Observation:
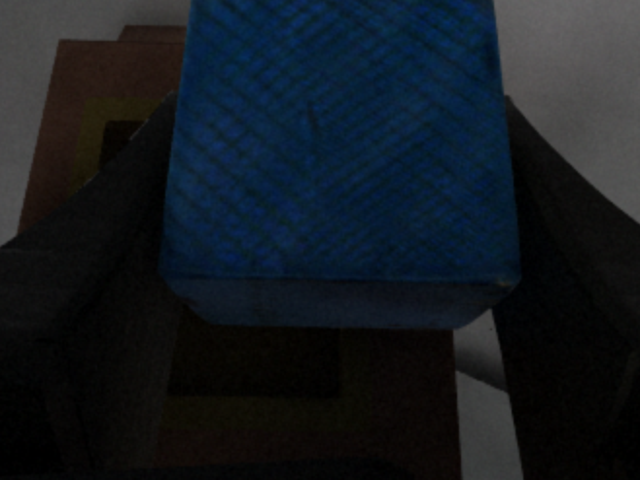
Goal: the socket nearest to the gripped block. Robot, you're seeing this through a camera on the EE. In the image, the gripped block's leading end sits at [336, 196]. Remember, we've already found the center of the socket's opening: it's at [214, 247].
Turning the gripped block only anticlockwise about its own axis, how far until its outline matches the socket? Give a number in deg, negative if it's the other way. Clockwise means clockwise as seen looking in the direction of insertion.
0.3

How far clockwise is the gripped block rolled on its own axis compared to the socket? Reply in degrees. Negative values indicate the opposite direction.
0.3

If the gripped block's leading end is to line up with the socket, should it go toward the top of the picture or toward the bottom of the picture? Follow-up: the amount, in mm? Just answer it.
9.7 mm down

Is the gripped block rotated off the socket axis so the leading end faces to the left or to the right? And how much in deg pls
1.3 degrees right

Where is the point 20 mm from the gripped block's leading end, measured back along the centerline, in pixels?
[337, 166]

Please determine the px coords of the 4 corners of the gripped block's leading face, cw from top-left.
[228, 83], [448, 87], [463, 330], [205, 325]

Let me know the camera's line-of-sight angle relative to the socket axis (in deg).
13.9

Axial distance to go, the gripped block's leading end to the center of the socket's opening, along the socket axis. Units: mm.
Can't tell exactly from nearly end-on: roughly 0 to 17 mm. A side view would help.

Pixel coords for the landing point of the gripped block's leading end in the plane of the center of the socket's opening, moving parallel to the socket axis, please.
[336, 201]

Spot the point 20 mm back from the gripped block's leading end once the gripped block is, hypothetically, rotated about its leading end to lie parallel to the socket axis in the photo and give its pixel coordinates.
[340, 166]
